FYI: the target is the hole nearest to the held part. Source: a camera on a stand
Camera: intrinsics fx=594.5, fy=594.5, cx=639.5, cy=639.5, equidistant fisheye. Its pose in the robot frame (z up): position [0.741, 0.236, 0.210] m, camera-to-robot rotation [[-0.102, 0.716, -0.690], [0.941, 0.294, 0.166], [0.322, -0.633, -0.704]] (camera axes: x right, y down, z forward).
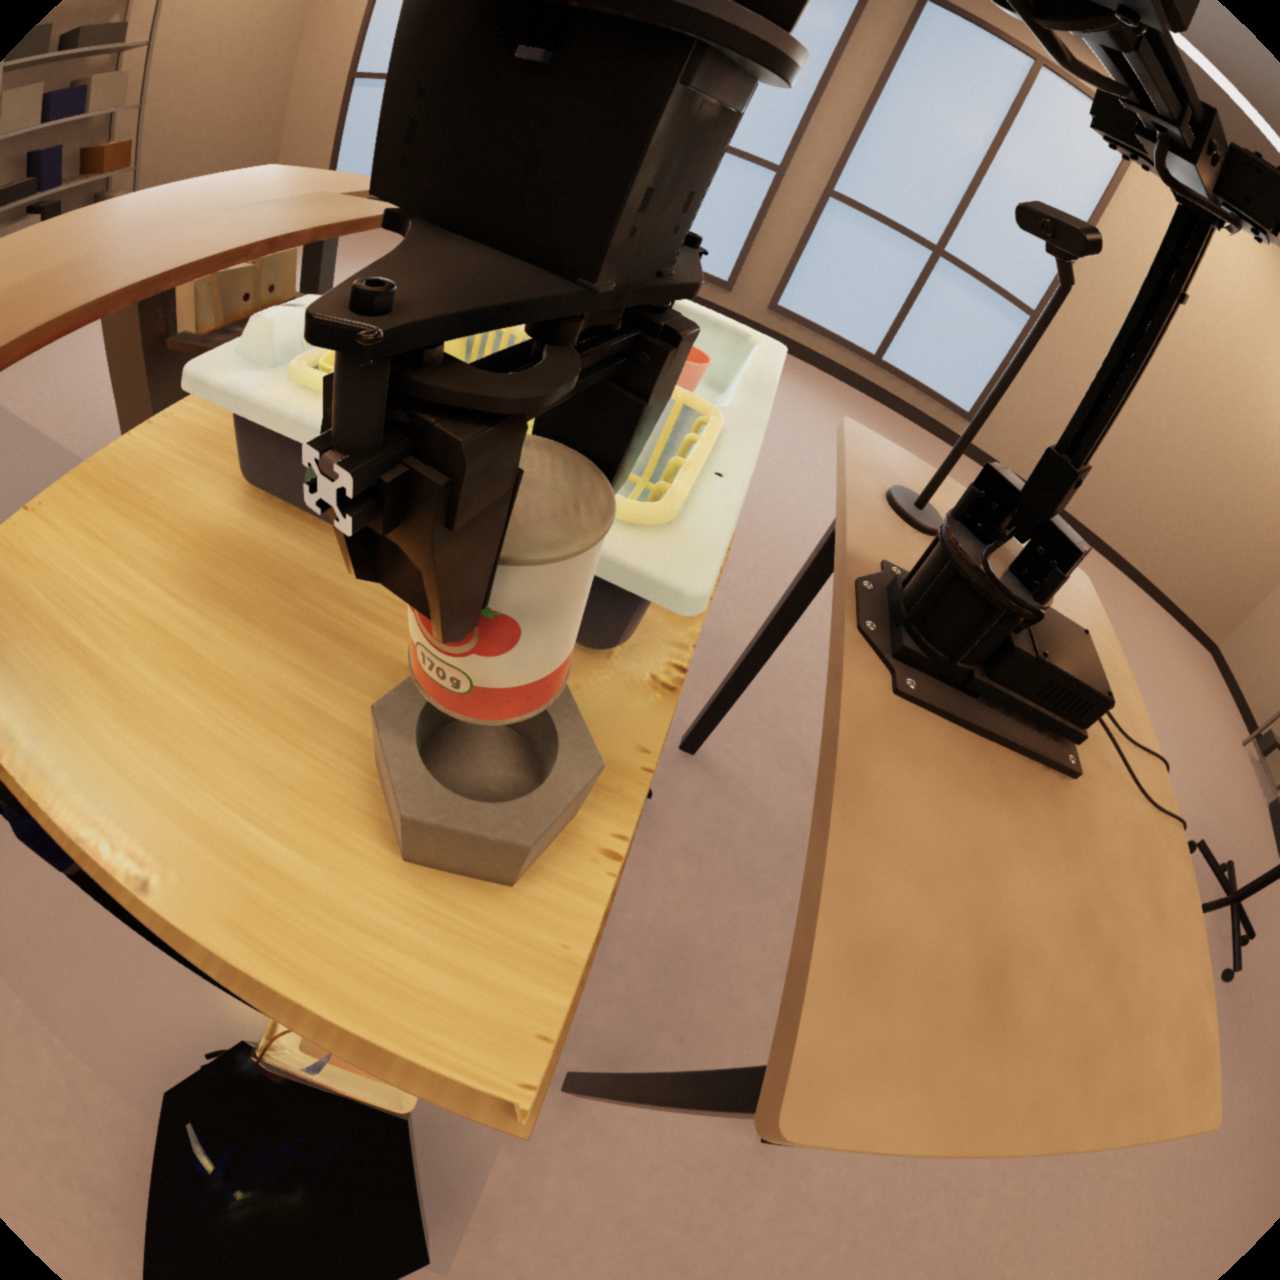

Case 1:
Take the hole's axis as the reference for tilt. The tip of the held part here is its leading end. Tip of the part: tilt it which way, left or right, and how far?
4° to the left
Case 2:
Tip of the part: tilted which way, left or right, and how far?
4° to the right
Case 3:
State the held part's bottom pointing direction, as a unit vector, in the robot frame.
[-0.02, 0.07, -1.00]
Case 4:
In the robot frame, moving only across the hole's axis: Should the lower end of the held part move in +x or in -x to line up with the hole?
+x
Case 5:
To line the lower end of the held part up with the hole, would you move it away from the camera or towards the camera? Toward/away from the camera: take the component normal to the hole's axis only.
Towards
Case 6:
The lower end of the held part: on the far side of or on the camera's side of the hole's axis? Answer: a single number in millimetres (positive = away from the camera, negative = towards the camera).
3.0
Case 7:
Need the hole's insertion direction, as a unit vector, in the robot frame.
[0.00, 0.00, -1.00]
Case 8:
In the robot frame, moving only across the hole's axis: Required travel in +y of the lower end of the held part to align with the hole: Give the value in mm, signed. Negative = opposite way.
5.0
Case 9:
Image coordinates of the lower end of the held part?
(489, 656)
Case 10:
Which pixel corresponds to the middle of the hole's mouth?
(487, 736)
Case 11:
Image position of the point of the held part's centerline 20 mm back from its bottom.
(494, 608)
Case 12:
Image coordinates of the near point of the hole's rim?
(475, 800)
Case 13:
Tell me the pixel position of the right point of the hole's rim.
(558, 751)
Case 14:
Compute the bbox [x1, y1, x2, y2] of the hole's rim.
[415, 677, 558, 802]
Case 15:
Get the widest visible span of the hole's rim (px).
144
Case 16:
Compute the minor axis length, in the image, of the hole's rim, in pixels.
123
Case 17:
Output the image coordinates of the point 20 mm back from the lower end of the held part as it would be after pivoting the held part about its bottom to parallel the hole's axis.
(500, 608)
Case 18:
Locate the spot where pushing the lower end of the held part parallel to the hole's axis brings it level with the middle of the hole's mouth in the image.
(475, 725)
